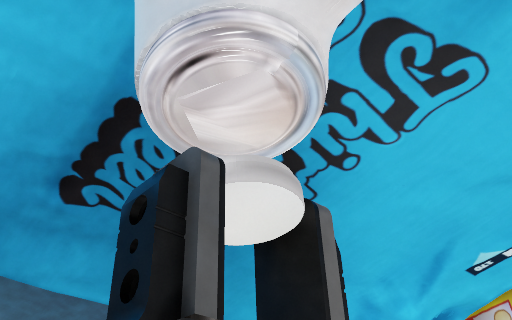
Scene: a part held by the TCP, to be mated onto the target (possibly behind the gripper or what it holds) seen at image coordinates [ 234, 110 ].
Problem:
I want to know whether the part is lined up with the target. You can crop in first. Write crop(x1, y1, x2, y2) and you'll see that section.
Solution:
crop(100, 10, 370, 280)
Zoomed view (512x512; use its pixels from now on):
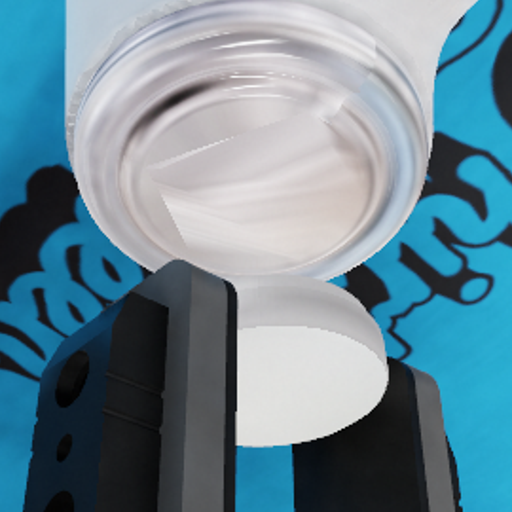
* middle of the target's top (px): [254, 190]
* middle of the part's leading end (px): [267, 336]
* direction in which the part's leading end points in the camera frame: [-0.08, -0.80, 0.59]
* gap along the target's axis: 32.4 mm
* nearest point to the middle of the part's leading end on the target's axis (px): [261, 351]
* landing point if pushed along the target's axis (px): [258, 175]
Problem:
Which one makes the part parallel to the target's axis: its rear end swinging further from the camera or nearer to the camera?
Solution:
nearer
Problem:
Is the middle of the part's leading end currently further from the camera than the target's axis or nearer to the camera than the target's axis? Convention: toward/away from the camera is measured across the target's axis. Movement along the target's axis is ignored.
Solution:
nearer
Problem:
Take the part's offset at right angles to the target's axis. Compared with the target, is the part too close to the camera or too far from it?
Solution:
Too close
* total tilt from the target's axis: 7°
